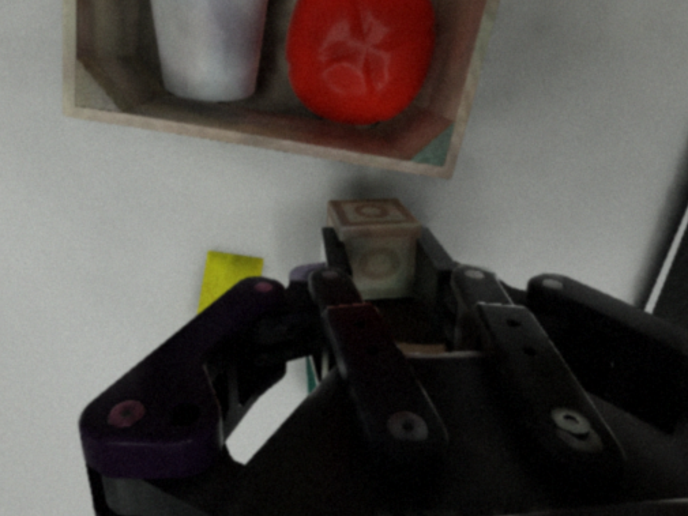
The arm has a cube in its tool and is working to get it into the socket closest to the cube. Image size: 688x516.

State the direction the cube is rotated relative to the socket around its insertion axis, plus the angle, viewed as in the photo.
counterclockwise, 5°

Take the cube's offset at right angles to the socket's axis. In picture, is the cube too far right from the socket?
No

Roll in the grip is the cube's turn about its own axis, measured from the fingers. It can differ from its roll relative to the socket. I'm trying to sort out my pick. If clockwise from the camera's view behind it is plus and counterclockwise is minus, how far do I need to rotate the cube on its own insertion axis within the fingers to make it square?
5°

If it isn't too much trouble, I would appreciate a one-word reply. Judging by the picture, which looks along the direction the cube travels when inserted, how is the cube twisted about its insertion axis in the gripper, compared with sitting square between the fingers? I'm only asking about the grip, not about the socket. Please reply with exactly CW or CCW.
CCW
